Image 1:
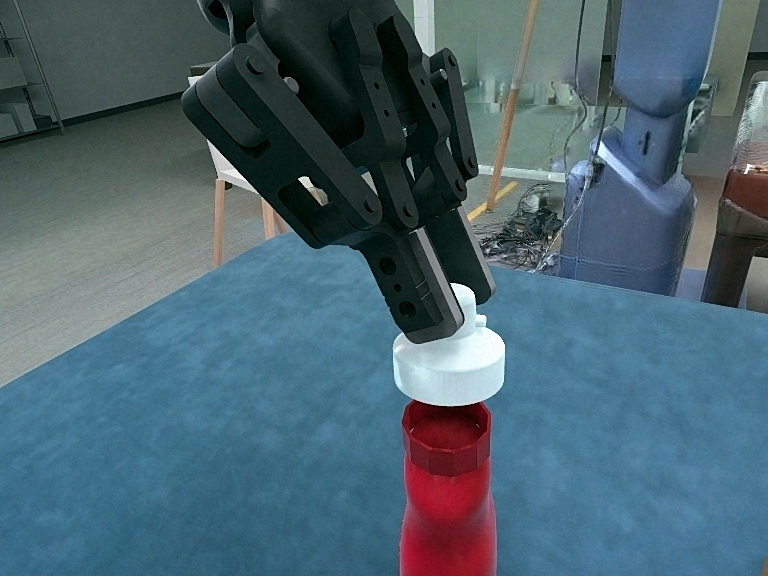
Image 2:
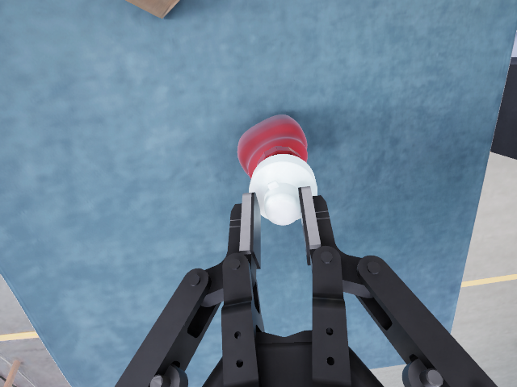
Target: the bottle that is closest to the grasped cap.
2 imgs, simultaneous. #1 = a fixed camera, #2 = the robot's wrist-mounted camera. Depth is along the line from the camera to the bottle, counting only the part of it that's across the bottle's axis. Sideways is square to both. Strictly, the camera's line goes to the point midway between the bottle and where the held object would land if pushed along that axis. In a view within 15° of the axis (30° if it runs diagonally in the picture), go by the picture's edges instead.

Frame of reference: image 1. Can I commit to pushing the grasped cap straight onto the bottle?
No. Swing the grasped cap's tail end 9° toward the viewer, pivoting on its leading end. Shift the grasped cap 1.3 mm to the left and 1.4 mm toward the viewer. Then guide it straight on.
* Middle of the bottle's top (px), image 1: (446, 418)
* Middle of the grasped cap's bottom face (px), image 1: (448, 376)
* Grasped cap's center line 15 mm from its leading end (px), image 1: (448, 341)
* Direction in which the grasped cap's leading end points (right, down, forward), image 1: [0.05, 0.94, 0.35]
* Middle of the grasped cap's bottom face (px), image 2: (282, 184)
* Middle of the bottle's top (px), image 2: (281, 174)
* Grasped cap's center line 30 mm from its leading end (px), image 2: (282, 206)
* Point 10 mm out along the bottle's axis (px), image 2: (283, 179)
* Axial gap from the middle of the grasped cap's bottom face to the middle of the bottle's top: 19.8 mm
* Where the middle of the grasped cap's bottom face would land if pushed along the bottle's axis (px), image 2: (279, 174)
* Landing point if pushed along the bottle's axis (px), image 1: (449, 415)
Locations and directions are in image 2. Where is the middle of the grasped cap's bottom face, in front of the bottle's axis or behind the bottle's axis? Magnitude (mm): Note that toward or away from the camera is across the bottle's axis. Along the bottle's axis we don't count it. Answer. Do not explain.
In front, 1.0 mm
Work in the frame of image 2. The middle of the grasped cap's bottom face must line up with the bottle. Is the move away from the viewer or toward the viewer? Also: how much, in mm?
Away, 1.0 mm
